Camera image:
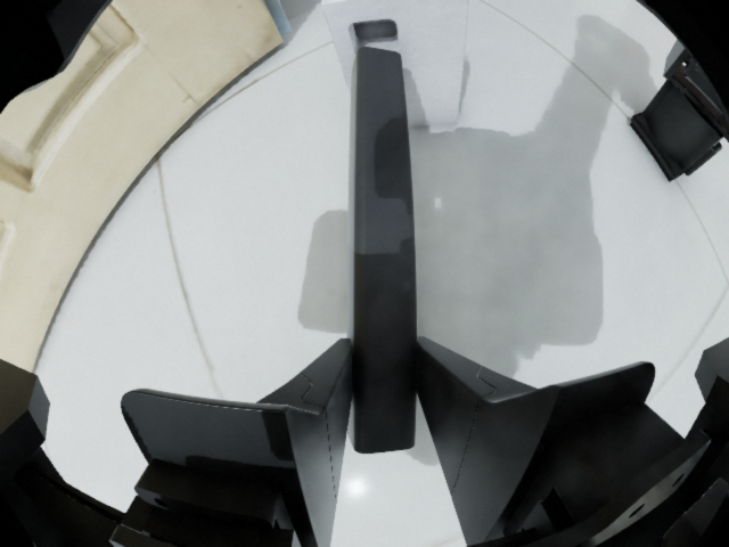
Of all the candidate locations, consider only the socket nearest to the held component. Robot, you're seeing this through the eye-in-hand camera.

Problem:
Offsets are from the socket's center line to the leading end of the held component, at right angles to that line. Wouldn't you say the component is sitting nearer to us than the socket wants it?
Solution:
No
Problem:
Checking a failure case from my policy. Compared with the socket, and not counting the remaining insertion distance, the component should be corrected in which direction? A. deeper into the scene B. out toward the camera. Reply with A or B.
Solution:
B
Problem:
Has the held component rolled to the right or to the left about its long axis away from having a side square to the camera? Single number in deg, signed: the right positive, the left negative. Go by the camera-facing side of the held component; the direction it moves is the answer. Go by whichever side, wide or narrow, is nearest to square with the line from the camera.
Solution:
15
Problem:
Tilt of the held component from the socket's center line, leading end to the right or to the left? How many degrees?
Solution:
1° left
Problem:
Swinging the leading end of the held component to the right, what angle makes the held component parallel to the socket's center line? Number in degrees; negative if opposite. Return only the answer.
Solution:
1
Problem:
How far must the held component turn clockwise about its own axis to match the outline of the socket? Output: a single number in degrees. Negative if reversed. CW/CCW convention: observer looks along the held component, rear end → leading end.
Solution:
-21
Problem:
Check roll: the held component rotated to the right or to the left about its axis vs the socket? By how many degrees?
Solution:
21° right
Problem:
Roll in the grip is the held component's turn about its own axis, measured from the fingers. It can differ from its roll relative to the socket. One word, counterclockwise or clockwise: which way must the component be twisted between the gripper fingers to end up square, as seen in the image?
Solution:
counterclockwise
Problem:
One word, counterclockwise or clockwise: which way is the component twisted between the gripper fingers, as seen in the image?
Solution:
clockwise
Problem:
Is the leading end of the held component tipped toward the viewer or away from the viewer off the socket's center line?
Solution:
Toward
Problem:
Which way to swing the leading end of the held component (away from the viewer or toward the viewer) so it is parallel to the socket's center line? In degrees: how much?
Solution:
4° away
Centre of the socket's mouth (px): (374, 39)
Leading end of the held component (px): (375, 63)
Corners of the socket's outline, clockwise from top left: (346, 23), (395, 18), (400, 54), (355, 58)
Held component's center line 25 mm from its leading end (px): (376, 97)
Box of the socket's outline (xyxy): [346, 18, 400, 58]
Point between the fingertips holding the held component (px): (376, 351)
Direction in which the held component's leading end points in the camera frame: [0.00, -0.99, 0.15]
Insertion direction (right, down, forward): [0.02, -0.98, 0.22]
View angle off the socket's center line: 32°
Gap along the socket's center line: 15.3 mm
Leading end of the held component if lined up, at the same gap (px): (374, 54)
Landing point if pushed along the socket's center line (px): (375, 48)
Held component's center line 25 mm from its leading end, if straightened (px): (375, 94)
